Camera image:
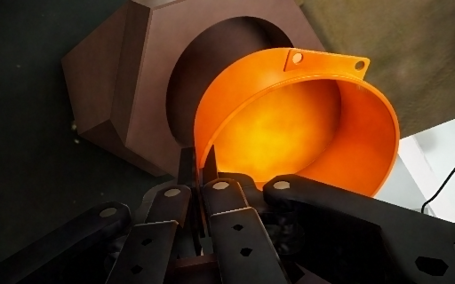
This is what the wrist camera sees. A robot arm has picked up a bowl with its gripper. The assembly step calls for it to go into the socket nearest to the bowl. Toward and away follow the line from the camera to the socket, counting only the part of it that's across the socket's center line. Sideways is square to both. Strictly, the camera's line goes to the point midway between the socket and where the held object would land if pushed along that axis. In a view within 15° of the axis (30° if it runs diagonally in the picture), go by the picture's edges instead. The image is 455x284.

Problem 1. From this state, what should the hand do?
Tilt the bowl's rear end 14° up in the image and 12° away from the camera, pivoting on its leading end. Shift the bowl 2 mm up in the image and 5 mm towards the camera. Then slide it straight in.
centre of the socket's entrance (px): [239, 97]
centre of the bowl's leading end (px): [270, 122]
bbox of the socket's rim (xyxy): [165, 16, 299, 165]
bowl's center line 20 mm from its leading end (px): [283, 143]
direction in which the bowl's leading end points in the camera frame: [-0.18, -0.54, 0.82]
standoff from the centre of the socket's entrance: 27 mm
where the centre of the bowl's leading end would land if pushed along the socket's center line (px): [243, 104]
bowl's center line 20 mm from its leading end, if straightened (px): [295, 138]
